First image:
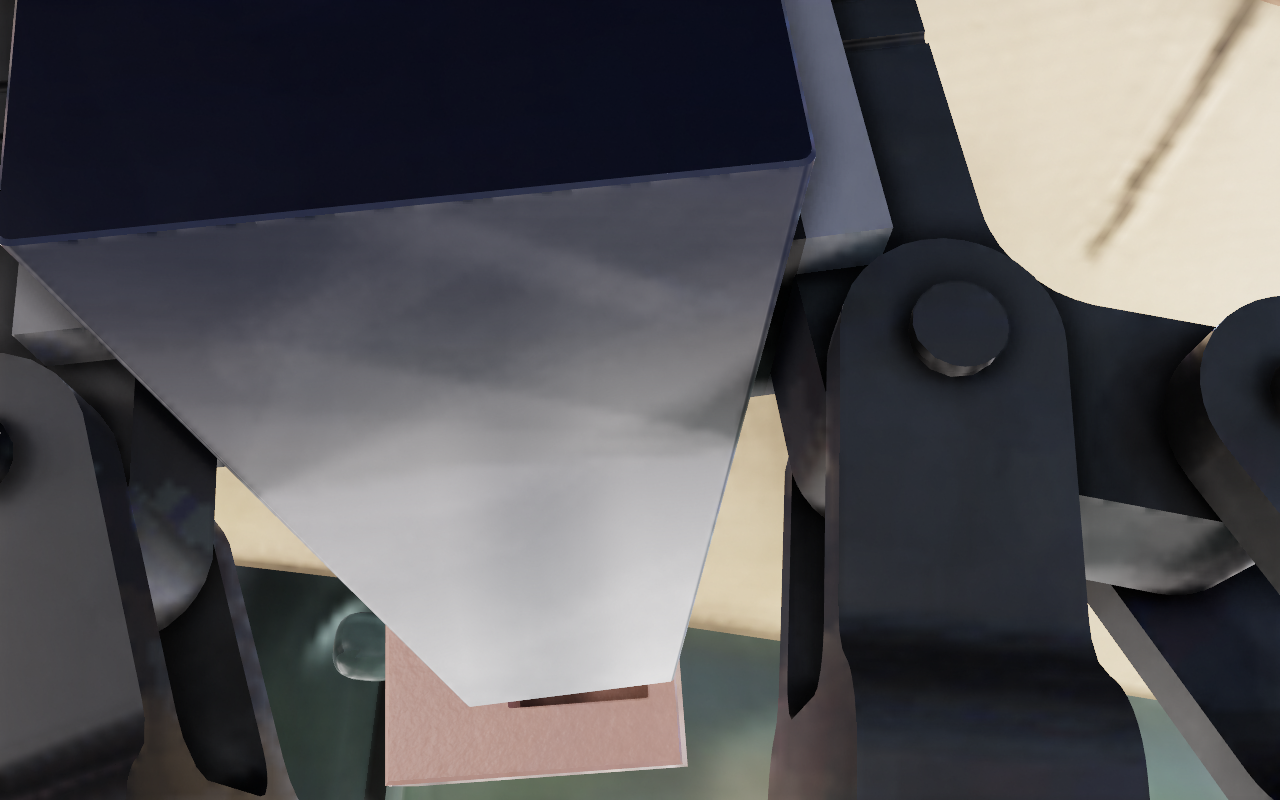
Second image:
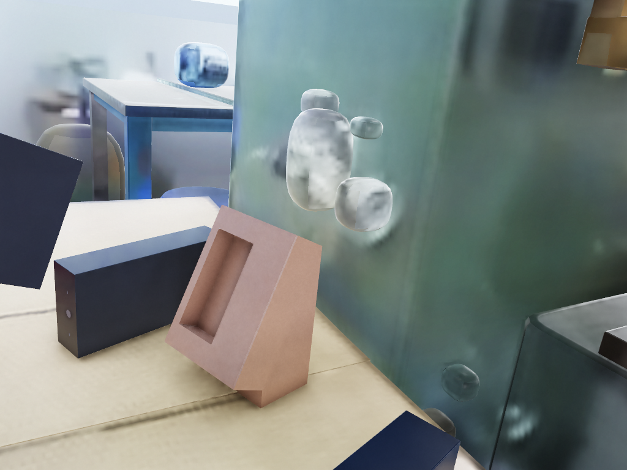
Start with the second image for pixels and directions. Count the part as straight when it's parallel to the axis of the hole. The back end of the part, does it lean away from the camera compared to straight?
Yes
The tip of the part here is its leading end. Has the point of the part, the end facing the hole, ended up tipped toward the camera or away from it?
Toward the camera
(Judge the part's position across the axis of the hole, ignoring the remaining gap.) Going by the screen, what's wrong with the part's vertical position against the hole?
It's high
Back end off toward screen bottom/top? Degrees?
Toward screen bottom, 2°
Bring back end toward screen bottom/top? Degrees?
Toward screen top, 2°
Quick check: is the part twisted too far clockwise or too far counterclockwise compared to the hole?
counterclockwise
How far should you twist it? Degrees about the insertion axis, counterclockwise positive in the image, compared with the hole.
-3
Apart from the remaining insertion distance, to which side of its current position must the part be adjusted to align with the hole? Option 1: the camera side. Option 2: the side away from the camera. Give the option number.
1
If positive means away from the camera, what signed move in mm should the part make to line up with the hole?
-12.0 mm
